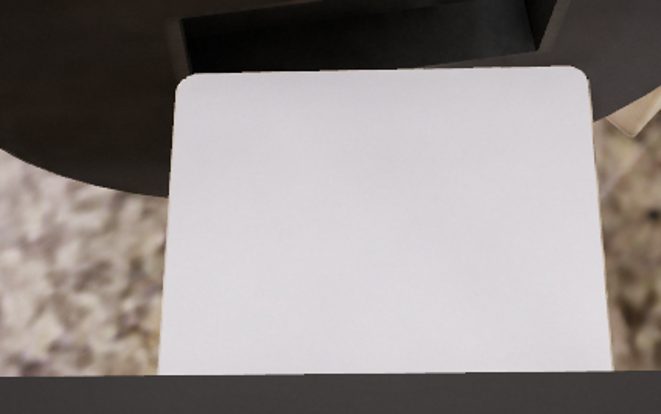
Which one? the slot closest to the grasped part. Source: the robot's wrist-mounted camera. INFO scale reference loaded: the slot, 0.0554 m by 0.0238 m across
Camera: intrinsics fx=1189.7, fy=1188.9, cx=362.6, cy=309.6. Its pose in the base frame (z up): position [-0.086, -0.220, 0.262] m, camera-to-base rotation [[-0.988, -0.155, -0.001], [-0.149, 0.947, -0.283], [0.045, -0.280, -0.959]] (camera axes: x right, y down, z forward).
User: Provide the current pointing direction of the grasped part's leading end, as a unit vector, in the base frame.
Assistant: [0.15, -0.98, -0.09]

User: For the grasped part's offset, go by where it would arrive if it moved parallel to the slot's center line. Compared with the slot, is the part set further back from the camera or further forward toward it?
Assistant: Further forward

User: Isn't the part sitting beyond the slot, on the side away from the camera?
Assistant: No

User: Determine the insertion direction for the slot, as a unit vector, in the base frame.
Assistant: [0.32, -0.95, 0.00]

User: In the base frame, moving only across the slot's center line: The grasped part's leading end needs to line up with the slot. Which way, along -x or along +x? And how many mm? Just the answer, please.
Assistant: 3 mm -x

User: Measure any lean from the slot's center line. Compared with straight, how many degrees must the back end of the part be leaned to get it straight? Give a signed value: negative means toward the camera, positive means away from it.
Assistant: +7°

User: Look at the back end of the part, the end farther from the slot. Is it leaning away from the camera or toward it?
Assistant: Toward it

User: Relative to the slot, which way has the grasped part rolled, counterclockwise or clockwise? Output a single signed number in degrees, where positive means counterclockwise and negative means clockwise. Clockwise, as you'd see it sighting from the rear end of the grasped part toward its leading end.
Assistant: 4

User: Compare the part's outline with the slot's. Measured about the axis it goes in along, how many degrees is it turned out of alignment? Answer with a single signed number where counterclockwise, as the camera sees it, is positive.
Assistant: +4 degrees
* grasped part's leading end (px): (382,107)
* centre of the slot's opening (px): (372,36)
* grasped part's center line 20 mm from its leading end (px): (384,250)
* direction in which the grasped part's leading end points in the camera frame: [0.00, -0.93, 0.37]
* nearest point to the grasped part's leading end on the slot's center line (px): (397,168)
